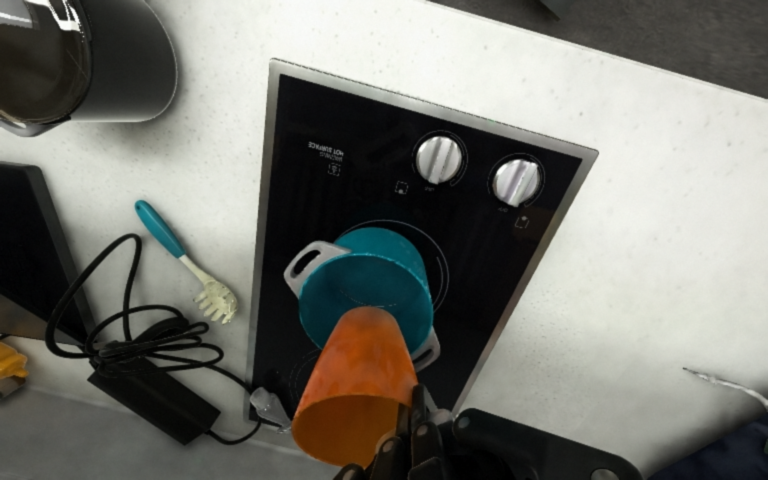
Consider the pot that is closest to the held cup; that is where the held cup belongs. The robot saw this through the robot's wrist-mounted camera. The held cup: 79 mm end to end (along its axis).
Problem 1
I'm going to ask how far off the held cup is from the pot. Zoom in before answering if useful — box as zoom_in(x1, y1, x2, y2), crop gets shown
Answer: zoom_in(200, 140, 540, 480)
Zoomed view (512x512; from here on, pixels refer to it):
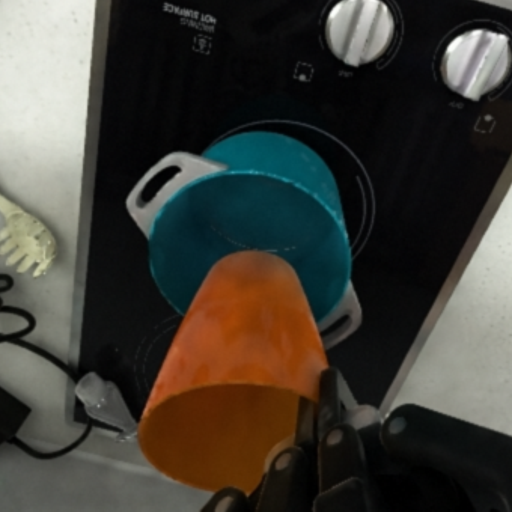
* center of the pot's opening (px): (247, 263)
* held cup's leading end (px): (253, 284)
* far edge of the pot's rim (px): (232, 336)
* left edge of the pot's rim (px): (150, 242)
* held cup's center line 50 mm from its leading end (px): (246, 371)
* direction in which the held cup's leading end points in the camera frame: [0.00, -0.47, 0.88]
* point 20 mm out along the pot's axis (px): (242, 288)
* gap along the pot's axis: 5.7 mm
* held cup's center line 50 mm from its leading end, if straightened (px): (237, 362)
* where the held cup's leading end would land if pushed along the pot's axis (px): (254, 277)
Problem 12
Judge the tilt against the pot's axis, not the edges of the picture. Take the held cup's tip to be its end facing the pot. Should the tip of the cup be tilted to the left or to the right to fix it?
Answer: The tip should be tilted to the right.
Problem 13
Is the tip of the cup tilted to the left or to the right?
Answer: The tip is tilted to the left.
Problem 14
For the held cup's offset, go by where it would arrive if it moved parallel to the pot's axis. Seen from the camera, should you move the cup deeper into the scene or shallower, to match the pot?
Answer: Shallower
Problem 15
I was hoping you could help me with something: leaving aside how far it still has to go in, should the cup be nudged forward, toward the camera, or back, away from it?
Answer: forward
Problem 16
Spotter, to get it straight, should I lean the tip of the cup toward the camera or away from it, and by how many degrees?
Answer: Away from the camera, 6°
